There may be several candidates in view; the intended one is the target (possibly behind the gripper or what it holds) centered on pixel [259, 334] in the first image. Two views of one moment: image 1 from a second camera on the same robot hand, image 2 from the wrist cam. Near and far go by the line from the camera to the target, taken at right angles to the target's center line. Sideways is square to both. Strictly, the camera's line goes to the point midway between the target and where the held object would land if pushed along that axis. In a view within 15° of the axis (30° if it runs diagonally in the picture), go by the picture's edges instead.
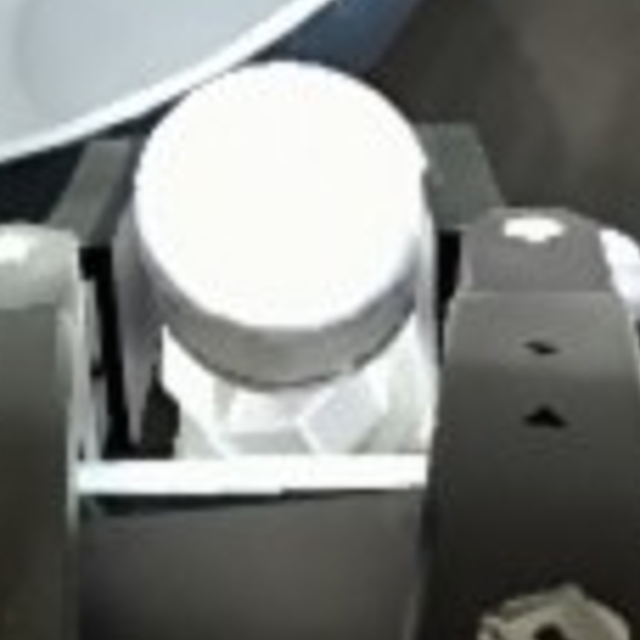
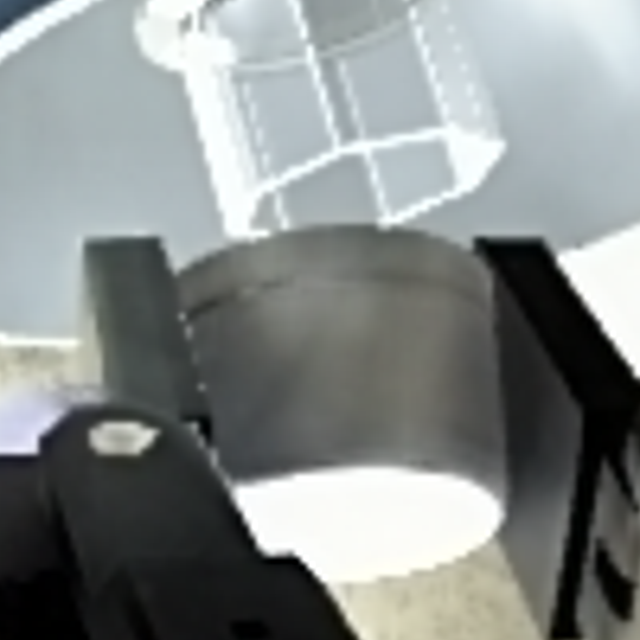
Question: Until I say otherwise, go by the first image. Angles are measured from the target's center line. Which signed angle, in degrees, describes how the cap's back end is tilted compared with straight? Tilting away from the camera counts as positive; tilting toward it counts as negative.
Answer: -14°

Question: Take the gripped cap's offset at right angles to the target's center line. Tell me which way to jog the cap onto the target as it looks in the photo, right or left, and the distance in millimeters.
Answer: Left, 7 millimeters

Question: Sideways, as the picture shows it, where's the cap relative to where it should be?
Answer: Too far right

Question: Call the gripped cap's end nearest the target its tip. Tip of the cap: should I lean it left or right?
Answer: Right.

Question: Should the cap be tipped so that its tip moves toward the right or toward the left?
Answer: Its tip should move toward the right.

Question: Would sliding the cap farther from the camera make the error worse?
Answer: Yes

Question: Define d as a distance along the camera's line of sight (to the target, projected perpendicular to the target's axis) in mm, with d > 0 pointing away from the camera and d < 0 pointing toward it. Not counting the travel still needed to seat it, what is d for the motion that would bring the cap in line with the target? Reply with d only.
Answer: -2

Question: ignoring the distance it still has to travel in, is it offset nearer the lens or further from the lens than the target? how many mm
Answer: further from the lens, 2 mm
